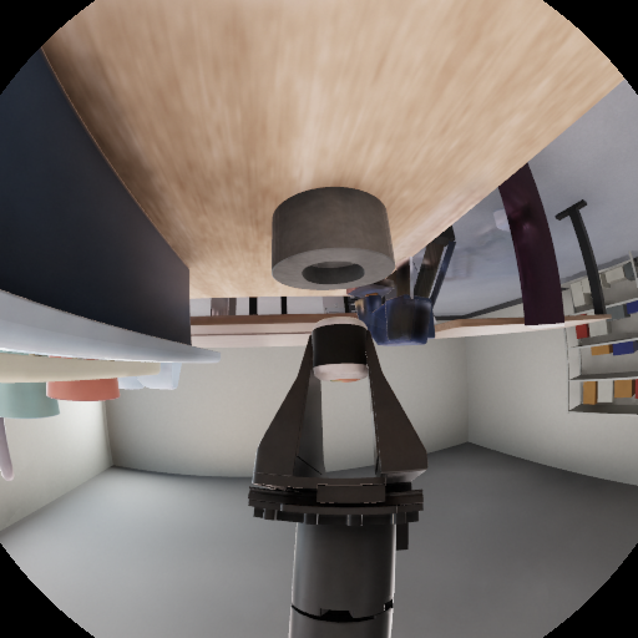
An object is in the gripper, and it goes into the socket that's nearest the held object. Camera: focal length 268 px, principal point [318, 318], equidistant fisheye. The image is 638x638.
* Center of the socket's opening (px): [333, 274]
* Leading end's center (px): [340, 322]
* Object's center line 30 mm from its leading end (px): [342, 372]
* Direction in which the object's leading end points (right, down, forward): [-0.02, -0.94, 0.33]
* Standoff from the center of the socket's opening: 27 mm
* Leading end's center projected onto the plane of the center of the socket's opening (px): [337, 279]
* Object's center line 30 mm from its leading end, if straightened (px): [342, 373]

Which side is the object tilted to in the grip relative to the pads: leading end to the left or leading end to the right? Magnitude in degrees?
0 degrees

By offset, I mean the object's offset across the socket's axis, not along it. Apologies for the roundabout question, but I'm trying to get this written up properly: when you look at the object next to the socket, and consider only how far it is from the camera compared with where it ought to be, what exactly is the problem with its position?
It's too far from the camera

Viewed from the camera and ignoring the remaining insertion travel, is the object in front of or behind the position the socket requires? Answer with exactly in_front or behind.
behind

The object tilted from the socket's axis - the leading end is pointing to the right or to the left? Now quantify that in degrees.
Right, 1 degree

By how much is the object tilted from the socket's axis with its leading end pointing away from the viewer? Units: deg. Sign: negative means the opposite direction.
10

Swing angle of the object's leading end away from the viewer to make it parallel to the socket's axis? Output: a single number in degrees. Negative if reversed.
-10
